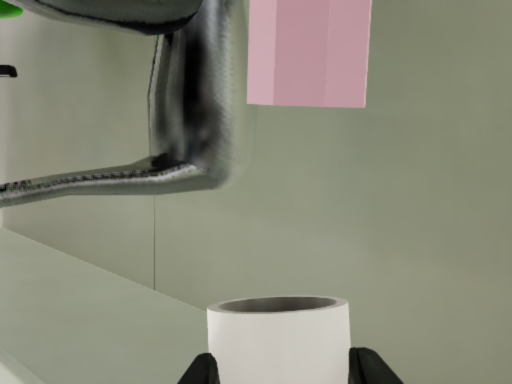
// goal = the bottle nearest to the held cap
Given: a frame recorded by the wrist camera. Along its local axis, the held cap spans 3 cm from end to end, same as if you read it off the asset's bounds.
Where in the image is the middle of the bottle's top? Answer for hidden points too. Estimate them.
(307, 105)
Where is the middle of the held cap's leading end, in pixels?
(277, 303)
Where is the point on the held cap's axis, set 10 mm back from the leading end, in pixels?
(280, 364)
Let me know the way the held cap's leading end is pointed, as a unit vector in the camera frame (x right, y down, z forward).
[-0.05, -1.00, 0.07]
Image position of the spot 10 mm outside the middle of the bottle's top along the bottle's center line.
(304, 170)
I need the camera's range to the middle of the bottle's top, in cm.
9.1 cm
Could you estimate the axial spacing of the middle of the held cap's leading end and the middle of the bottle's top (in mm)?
33.1 mm
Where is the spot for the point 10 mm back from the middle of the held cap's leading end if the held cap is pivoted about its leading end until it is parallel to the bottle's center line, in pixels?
(275, 359)
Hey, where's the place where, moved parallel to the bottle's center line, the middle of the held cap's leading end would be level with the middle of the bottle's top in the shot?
(284, 104)
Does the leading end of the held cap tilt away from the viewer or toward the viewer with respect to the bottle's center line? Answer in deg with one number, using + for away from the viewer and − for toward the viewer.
+13
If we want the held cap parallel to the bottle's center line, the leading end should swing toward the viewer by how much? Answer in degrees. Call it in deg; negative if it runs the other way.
+13
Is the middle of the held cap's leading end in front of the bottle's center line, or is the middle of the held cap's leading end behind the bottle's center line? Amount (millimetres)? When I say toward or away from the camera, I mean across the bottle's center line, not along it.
Hard to tell from this view: probably between 20.0 mm in front and 7.0 mm behind. A closer look or another angle would help.
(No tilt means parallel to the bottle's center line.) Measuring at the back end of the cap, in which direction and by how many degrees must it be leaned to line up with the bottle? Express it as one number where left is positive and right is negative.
+5°
